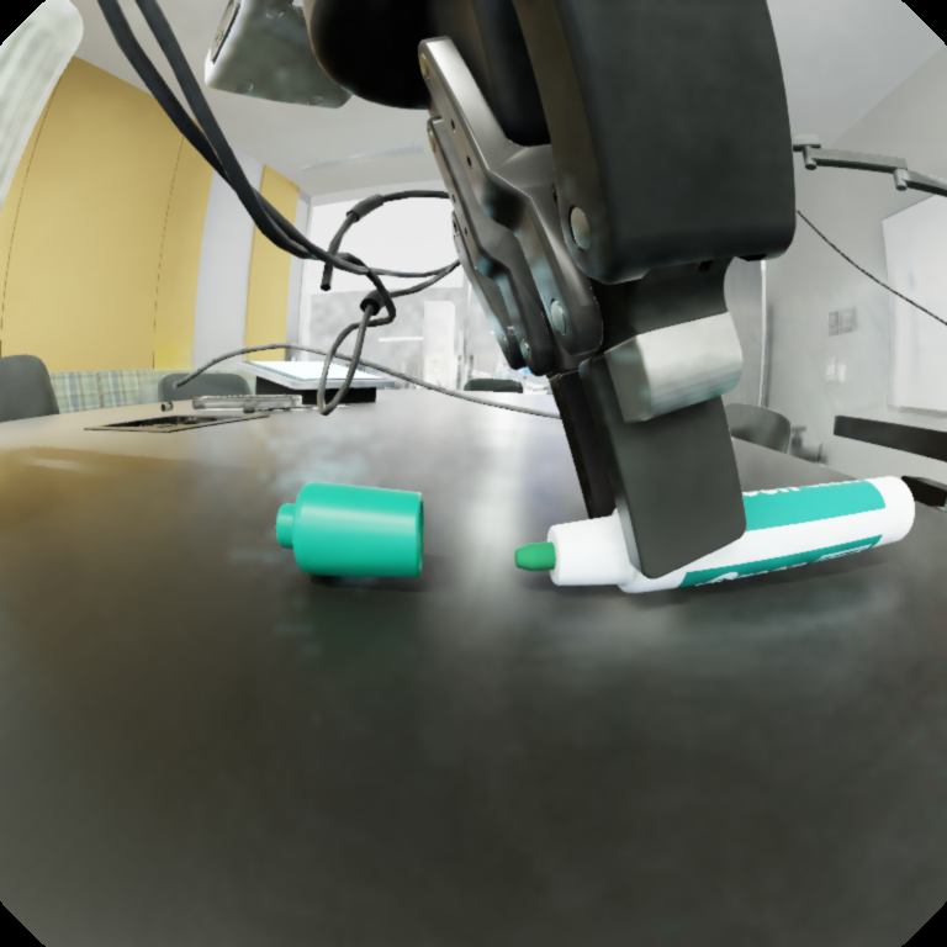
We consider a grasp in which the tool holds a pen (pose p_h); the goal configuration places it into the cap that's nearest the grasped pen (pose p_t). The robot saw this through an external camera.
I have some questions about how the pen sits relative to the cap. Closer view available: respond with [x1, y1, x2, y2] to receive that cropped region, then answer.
[370, 440, 640, 710]
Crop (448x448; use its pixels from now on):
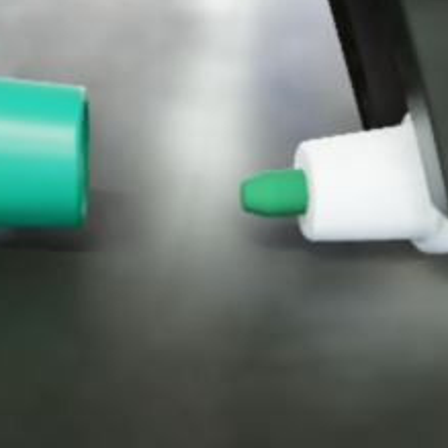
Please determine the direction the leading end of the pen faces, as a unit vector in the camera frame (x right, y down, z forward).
[-1.00, 0.05, -0.05]
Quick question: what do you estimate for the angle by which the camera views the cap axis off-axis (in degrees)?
86°
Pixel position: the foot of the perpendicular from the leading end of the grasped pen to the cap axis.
(238, 161)
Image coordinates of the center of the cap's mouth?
(84, 157)
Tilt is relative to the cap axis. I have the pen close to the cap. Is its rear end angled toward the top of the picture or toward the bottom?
Top
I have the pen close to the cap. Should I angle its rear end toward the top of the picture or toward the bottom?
Bottom
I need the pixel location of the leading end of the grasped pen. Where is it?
(240, 196)
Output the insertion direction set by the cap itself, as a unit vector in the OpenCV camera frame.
[-1.00, -0.03, -0.04]
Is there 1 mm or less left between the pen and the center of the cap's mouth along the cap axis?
No
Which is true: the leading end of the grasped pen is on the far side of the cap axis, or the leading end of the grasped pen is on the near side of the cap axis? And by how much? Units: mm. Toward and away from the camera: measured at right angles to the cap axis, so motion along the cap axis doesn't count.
Hard to tell from this view: somewhere between 6.0 mm to the near side and 7.0 mm to the far side. A closer look or another angle would help.
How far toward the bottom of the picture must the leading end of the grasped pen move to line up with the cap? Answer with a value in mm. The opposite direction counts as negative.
-3.9
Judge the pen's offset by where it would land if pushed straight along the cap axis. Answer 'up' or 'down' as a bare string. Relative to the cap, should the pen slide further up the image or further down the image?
up
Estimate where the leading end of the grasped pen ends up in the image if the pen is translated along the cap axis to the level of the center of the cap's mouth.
(81, 192)
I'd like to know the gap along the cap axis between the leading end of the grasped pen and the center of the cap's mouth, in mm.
17.4 mm
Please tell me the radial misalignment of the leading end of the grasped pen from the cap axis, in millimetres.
4.7 mm
